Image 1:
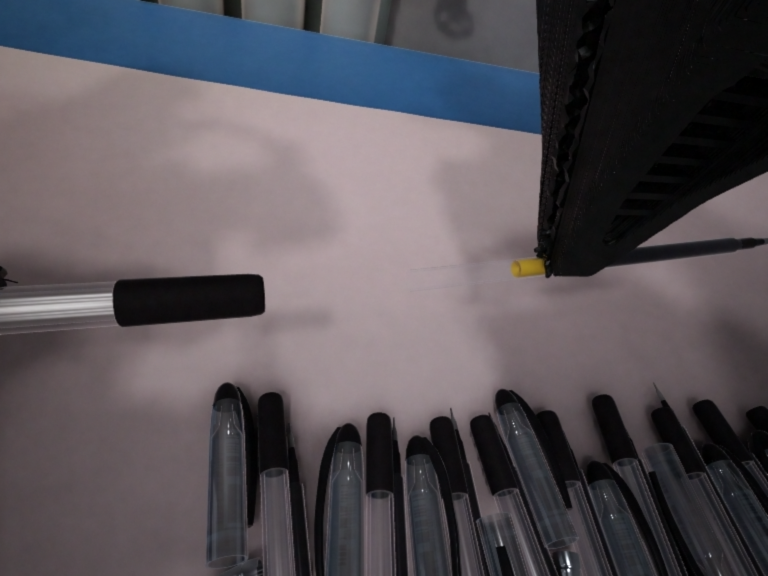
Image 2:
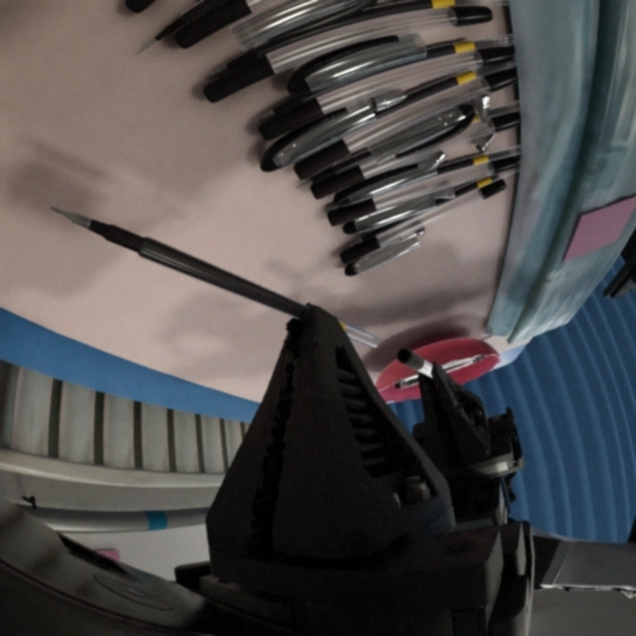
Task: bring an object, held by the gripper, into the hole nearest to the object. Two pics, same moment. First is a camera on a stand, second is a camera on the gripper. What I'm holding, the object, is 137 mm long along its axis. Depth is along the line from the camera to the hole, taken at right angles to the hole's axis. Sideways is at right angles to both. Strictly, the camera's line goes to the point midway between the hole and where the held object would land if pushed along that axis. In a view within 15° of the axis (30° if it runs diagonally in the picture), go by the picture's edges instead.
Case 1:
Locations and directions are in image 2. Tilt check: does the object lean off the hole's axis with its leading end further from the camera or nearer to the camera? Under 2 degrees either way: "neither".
further

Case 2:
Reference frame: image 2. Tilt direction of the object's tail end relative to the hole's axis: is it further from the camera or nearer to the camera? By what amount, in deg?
3 degrees nearer

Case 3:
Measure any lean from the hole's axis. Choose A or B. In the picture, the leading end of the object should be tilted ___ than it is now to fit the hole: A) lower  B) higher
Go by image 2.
A

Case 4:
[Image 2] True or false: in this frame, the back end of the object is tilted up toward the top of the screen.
False
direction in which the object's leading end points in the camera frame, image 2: [0.59, 0.25, 0.77]
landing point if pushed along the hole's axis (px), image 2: [401, 358]
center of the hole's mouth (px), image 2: [403, 355]
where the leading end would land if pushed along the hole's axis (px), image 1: [262, 286]
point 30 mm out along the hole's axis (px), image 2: [381, 341]
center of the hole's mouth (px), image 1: [263, 294]
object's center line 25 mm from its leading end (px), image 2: [348, 331]
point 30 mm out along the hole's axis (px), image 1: [388, 289]
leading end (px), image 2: [374, 342]

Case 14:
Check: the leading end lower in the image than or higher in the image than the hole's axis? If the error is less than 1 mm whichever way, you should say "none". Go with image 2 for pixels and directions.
lower
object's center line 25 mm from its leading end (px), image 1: [496, 271]
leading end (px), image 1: [409, 280]

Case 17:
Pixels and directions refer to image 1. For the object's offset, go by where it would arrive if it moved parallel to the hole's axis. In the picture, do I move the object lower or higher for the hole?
Move it lower in the picture.
